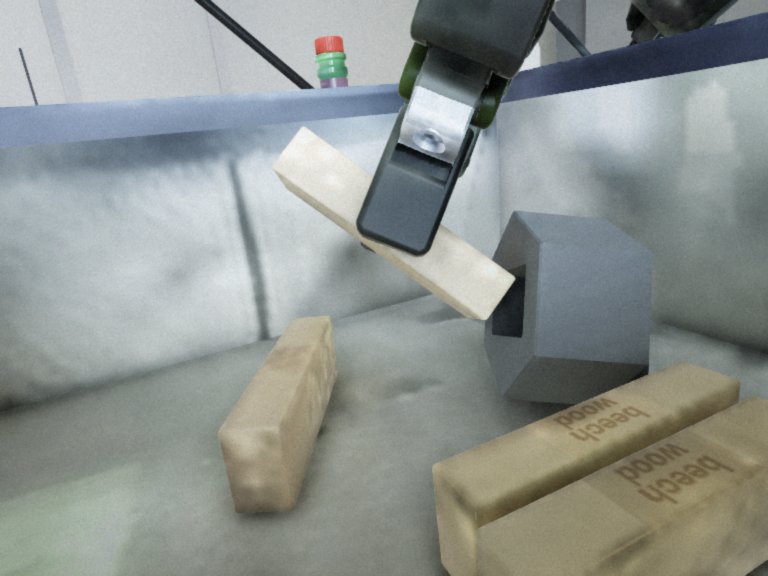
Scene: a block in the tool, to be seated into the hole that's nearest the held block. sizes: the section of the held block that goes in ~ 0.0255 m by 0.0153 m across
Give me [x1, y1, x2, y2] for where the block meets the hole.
[190, 120, 620, 550]
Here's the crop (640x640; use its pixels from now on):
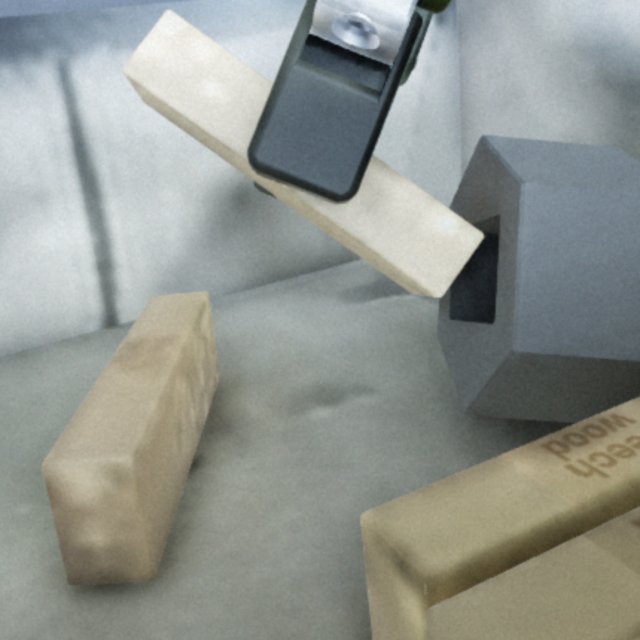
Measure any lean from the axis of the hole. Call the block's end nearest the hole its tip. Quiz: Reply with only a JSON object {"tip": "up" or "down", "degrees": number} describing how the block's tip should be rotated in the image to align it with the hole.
{"tip": "up", "degrees": 31}
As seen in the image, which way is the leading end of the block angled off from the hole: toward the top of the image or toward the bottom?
bottom
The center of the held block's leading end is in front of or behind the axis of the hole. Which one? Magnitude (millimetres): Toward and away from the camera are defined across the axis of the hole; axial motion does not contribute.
0 mm
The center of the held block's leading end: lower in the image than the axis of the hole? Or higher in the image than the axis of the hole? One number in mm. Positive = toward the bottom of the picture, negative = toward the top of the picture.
0
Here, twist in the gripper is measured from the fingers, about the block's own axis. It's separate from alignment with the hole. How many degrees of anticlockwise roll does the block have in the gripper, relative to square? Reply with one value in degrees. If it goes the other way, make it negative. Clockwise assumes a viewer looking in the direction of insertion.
1
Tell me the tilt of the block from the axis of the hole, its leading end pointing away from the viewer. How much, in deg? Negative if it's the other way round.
-2
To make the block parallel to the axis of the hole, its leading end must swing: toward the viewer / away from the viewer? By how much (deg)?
2 deg away
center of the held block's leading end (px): (447, 268)
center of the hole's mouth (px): (472, 272)
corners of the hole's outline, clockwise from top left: (454, 230), (500, 213), (494, 324), (448, 320)
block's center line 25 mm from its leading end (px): (349, 196)
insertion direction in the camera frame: [1.00, 0.08, 0.04]
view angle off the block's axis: 79 deg
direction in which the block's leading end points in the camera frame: [0.81, 0.59, 0.00]
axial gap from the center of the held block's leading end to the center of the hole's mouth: 5 mm
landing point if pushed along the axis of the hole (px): (472, 270)
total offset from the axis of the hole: 0 mm
